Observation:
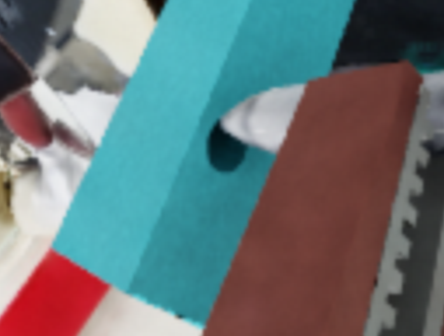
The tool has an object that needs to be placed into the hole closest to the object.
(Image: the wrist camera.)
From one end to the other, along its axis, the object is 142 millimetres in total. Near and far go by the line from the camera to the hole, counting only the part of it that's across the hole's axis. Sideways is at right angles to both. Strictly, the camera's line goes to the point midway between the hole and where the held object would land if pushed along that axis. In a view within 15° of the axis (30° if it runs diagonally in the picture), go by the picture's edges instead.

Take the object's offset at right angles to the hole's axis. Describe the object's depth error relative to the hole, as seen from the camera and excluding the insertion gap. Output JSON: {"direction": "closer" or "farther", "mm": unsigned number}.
{"direction": "closer", "mm": 4.4}

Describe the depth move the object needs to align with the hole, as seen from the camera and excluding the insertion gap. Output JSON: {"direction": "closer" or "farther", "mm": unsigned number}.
{"direction": "farther", "mm": 4.4}

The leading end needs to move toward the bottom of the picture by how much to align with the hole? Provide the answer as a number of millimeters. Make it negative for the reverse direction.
+3.4

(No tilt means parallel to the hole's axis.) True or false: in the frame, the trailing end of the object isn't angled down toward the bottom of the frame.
True

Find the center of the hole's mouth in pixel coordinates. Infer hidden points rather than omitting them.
(228,142)

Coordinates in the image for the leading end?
(223,122)

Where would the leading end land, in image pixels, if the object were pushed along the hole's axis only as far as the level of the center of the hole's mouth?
(215,120)

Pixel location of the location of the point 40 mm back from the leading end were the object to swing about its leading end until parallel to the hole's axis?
(391,158)
